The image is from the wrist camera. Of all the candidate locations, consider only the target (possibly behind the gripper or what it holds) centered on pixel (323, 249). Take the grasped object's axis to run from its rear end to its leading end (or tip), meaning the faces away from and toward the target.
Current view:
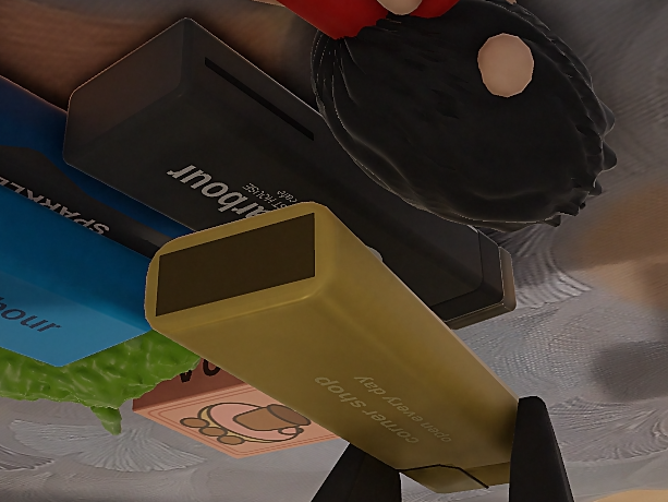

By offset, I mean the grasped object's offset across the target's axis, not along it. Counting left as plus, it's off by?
-9 mm

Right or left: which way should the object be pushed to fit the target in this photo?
It should be pushed to the left.

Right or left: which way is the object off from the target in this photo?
It's off to the right.

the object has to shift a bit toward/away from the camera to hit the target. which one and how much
away, 4 mm

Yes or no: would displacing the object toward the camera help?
No

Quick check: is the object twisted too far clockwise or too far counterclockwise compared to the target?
clockwise

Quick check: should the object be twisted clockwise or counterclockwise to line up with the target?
counterclockwise

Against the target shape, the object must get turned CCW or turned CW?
CCW
